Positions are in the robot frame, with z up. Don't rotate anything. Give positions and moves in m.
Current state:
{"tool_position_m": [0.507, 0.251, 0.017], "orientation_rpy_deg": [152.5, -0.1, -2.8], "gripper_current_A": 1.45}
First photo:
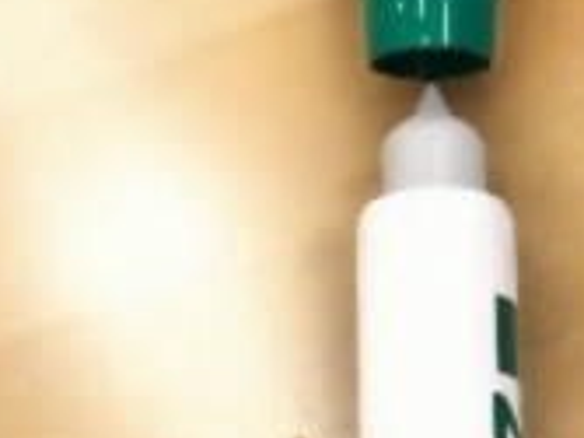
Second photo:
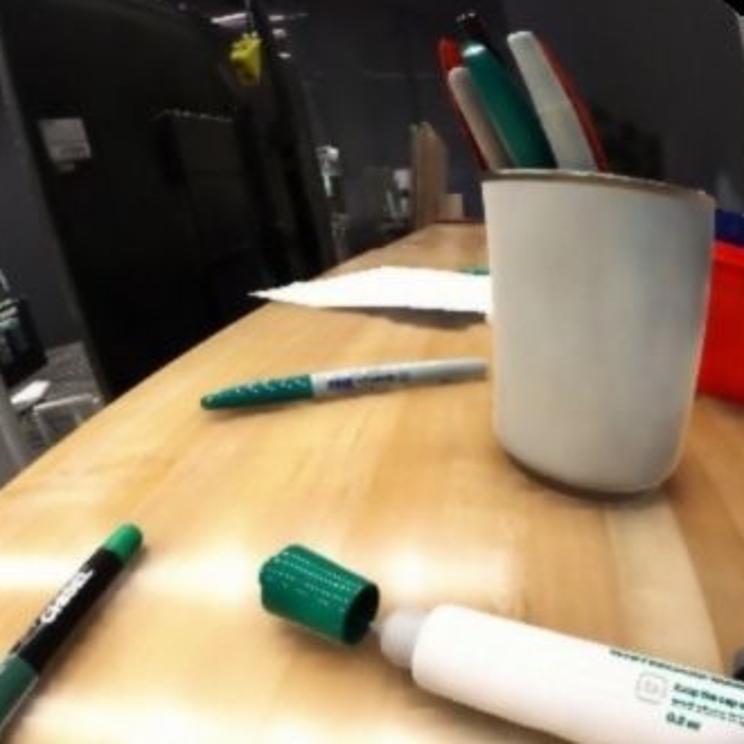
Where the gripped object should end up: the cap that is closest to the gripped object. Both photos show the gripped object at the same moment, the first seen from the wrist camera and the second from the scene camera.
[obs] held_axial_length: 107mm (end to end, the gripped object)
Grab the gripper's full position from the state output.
[0.507, 0.251, 0.017]
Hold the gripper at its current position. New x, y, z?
[0.507, 0.251, 0.017]
